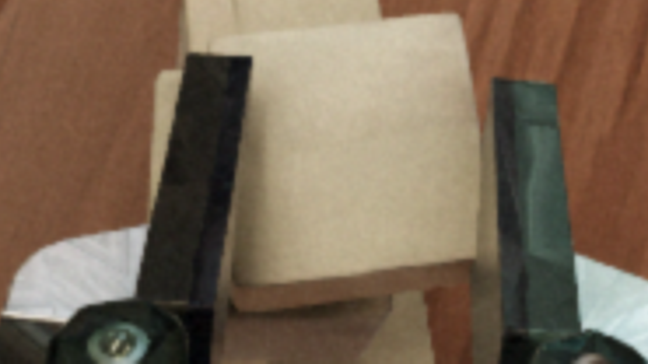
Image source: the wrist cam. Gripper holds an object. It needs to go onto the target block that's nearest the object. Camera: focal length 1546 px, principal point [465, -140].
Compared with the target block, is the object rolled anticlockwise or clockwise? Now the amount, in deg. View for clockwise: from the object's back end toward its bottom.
7 degrees anticlockwise

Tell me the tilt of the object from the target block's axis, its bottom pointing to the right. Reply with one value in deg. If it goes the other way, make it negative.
4

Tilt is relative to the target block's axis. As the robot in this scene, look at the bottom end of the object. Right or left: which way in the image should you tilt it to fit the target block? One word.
left

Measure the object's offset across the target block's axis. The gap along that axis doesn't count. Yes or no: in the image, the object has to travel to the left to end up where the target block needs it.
Yes

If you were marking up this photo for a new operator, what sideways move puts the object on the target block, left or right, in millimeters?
Left, 7.6 mm

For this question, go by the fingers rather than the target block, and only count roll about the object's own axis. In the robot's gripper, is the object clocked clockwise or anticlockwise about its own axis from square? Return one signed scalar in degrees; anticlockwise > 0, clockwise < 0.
12

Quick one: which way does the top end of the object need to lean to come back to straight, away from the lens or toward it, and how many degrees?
Away from the lens, 3°

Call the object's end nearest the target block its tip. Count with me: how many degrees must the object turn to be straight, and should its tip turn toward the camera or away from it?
3 degrees, toward the camera.

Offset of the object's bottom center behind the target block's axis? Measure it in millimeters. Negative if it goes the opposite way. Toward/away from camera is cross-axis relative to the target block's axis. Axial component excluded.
3.0

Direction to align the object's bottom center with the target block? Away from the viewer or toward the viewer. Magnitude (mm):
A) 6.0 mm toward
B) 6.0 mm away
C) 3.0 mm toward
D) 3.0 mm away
C
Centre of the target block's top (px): [273, 188]
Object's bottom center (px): [344, 177]
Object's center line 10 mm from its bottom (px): [348, 153]
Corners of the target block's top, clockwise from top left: [155, 66], [389, 72], [396, 315], [143, 317]
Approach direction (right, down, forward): [-0.20, 0.47, 0.86]
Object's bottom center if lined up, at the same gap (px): [276, 176]
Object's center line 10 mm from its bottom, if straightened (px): [356, 151]
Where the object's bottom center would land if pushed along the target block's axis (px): [339, 188]
